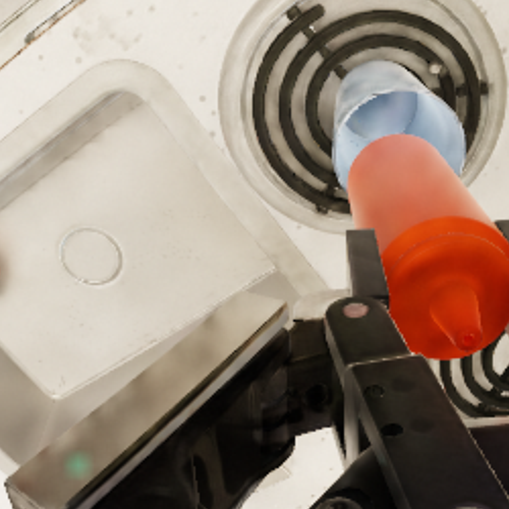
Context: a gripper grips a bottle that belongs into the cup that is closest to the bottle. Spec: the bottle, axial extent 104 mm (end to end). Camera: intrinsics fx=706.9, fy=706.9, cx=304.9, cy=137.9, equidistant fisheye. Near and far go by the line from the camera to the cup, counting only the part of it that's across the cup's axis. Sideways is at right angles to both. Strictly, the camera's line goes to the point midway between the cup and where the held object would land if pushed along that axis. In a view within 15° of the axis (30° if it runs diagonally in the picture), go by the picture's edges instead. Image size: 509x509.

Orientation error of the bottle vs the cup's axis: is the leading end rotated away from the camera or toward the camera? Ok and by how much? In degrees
5° away
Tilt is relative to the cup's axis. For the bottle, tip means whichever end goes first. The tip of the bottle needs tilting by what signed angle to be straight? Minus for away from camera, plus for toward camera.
+5°
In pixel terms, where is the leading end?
(397, 182)
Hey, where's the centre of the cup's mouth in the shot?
(400, 153)
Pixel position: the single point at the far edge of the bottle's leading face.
(417, 225)
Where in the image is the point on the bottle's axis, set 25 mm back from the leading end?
(408, 207)
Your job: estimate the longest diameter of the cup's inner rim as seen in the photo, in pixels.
129
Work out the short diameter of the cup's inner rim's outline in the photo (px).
119
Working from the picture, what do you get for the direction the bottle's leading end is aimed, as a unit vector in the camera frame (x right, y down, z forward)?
[-0.01, -0.23, 0.97]
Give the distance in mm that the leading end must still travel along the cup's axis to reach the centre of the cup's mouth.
21.5 mm
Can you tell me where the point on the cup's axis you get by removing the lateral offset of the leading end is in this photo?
(410, 175)
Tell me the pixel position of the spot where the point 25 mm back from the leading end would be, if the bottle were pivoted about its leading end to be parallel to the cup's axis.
(410, 213)
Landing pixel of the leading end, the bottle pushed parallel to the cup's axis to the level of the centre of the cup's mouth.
(387, 160)
